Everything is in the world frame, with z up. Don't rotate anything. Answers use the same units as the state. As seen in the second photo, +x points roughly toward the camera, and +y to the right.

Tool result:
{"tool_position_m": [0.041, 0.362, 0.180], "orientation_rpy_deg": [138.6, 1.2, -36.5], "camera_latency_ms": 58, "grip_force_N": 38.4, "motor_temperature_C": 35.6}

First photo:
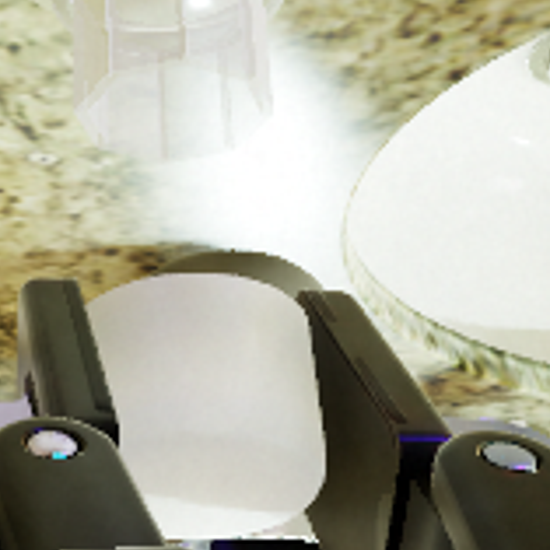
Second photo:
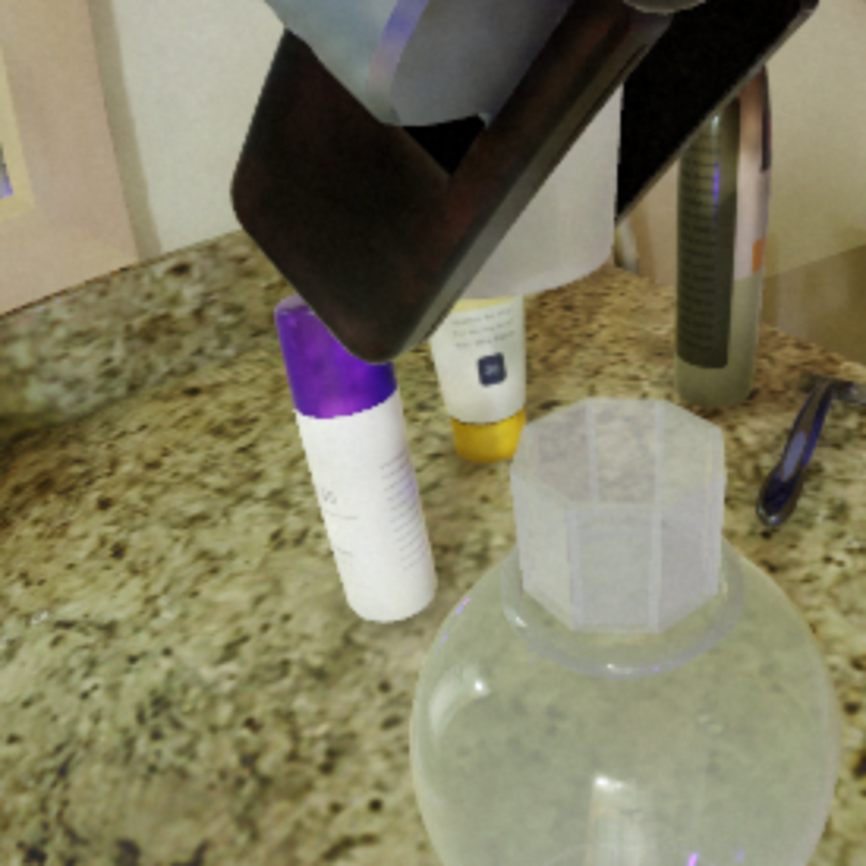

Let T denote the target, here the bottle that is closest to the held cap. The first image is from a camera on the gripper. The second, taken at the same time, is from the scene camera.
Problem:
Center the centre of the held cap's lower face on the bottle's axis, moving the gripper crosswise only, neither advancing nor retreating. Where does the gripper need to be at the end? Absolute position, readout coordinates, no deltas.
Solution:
[0.047, 0.375, 0.180]
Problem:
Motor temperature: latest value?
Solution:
35.6 C
